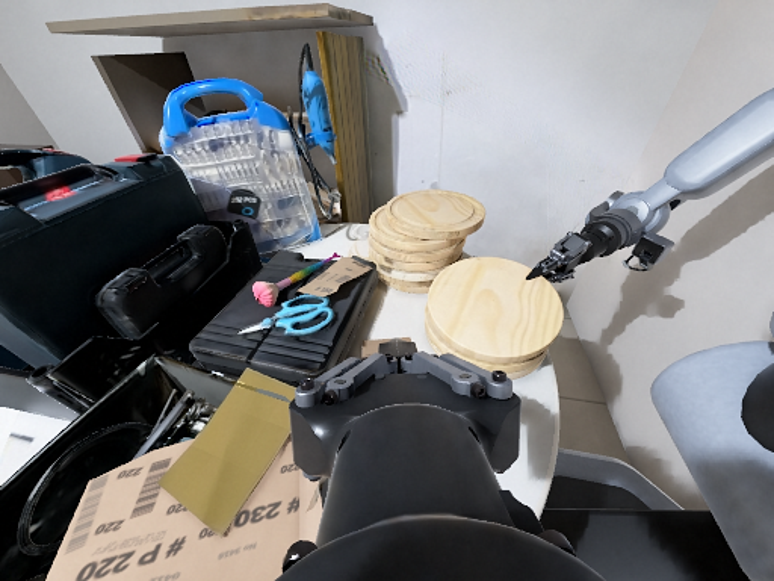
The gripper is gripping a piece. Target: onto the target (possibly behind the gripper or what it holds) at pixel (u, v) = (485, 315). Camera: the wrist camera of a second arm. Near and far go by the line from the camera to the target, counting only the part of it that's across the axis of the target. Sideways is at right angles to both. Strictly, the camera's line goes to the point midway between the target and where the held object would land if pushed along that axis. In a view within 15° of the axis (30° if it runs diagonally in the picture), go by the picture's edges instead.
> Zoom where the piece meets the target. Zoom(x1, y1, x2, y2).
zoom(380, 200, 640, 460)
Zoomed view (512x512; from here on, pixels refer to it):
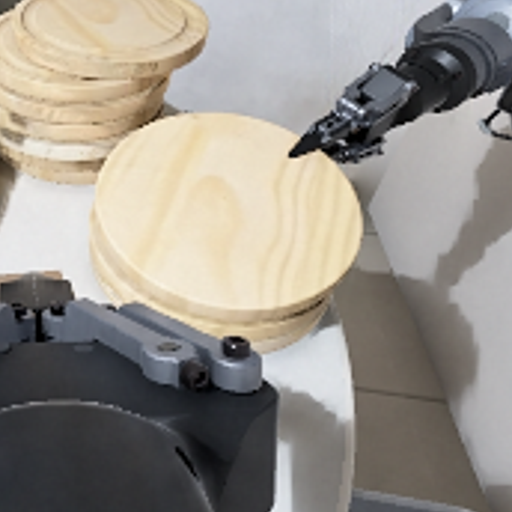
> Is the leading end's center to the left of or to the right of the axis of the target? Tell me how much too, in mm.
Unclear from this view: somewhere between 2.0 mm right and 12.0 mm right. I'd look again from closer, or from another side.
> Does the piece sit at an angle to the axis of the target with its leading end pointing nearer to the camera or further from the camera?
Further
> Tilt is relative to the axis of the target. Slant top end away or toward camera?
away
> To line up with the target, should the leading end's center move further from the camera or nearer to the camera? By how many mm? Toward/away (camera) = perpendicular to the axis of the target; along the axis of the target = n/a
Can't tell exactly from this view: somewhere between 13.0 mm nearer and 3.0 mm further. I'd look again from closer, or from another side.
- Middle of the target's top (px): [208, 227]
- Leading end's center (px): [218, 210]
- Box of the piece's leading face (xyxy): [96, 126, 354, 321]
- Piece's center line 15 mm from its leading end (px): [221, 198]
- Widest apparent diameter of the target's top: 255 px
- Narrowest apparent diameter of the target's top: 163 px
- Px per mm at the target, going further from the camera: 0.8
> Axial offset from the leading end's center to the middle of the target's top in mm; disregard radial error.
Hard to tell from this far: roughly 0 to 41 mm. A closer look would settle it.
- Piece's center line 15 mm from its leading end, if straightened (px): [222, 196]
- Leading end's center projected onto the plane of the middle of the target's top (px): [214, 227]
